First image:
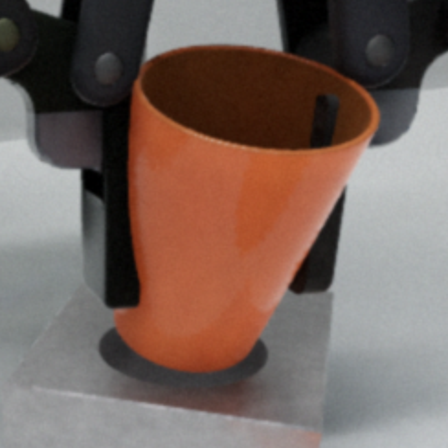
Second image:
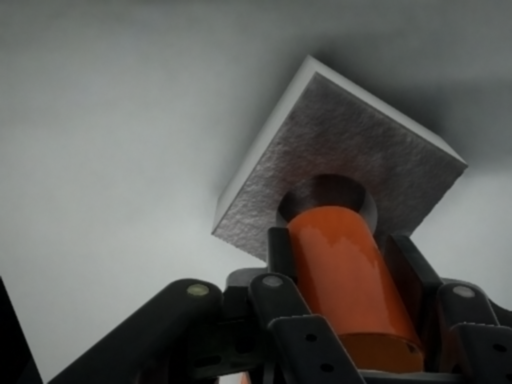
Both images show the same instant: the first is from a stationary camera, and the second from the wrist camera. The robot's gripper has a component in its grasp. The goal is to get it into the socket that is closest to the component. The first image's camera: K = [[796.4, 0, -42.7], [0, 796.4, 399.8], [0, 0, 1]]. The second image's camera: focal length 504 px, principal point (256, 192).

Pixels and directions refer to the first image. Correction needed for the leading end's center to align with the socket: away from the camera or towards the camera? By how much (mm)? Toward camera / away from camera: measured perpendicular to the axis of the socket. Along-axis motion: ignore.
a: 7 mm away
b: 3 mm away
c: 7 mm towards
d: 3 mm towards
b
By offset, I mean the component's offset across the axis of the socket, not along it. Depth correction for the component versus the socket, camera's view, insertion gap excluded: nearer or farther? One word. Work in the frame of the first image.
farther
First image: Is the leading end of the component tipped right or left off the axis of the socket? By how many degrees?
10° left
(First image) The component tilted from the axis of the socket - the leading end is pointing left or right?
left
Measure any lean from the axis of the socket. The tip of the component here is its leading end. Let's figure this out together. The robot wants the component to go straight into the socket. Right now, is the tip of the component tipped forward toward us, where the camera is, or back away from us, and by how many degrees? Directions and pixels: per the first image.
Back away from us, 14 degrees.
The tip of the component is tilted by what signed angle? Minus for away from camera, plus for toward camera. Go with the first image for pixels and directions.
-14°
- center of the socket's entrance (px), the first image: (181, 347)
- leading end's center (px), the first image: (182, 326)
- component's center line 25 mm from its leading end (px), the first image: (212, 229)
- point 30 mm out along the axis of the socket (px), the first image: (191, 218)
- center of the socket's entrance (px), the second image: (326, 220)
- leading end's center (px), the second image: (324, 236)
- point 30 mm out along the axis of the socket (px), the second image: (337, 266)
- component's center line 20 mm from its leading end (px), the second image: (333, 280)
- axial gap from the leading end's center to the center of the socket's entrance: 7 mm
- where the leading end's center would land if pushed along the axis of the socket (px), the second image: (322, 226)
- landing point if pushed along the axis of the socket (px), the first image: (180, 353)
